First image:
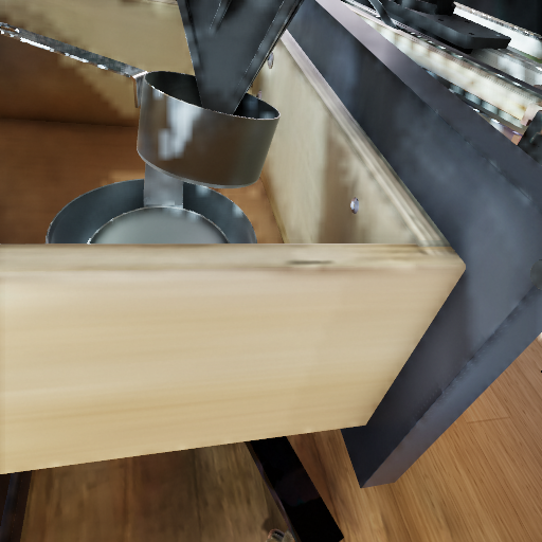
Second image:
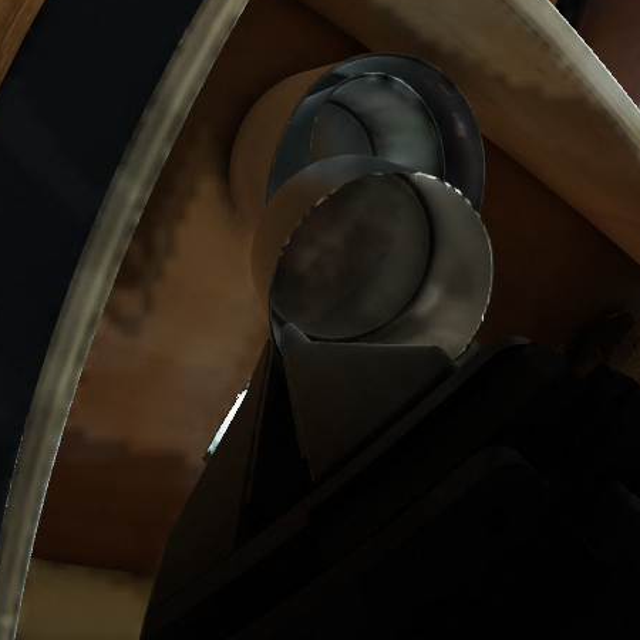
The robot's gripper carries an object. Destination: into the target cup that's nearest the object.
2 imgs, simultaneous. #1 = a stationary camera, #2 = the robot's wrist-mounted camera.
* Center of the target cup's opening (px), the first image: [161, 235]
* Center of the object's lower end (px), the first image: [198, 163]
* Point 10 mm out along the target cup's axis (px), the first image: [161, 215]
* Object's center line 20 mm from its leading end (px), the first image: [208, 118]
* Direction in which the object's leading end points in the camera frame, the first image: [-0.30, 0.81, 0.50]
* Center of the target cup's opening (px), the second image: [386, 185]
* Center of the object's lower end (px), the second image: [348, 253]
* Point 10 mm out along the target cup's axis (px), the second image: [406, 189]
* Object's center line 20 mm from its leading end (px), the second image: [376, 278]
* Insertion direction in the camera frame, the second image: [-0.58, -0.19, 0.79]
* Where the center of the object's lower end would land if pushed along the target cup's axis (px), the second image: [313, 238]
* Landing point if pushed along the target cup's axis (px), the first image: [195, 201]
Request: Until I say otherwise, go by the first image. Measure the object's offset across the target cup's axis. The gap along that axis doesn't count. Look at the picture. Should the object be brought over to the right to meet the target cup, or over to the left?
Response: left
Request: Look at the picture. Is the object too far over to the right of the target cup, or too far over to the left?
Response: right
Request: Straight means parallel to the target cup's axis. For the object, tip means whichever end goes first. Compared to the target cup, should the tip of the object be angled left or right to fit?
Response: Right.
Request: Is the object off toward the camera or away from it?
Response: away
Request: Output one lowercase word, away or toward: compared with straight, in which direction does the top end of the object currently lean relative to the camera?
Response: away
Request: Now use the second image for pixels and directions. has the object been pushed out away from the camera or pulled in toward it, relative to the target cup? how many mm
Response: pulled in toward the camera, 20.1 mm
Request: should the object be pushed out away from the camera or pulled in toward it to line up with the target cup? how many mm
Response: pushed out away from the camera, 20.1 mm
